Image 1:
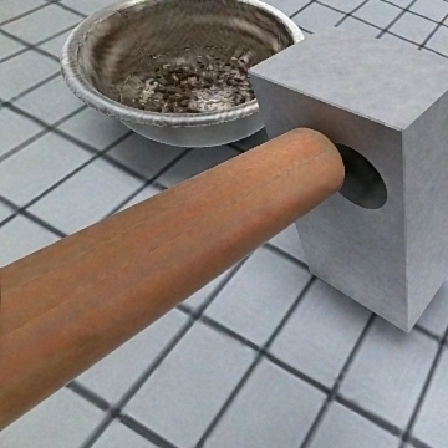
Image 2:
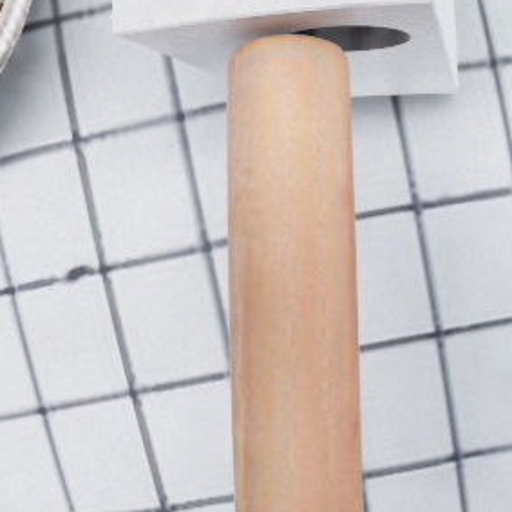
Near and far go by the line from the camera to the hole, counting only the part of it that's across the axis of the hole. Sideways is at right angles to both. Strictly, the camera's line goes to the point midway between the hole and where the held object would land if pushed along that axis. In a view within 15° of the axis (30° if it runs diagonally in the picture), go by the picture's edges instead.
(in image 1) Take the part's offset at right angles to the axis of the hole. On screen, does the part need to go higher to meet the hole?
No
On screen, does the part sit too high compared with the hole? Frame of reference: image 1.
Yes
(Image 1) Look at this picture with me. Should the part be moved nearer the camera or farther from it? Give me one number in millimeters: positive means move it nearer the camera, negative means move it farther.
+4 mm
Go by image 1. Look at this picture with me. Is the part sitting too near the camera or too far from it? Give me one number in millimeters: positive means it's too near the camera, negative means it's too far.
-4 mm
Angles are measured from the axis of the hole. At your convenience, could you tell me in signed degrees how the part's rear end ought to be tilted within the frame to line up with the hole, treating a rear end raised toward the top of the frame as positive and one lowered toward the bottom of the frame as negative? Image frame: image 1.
-6°
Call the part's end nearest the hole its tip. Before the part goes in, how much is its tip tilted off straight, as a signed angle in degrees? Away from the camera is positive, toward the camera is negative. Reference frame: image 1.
+11°
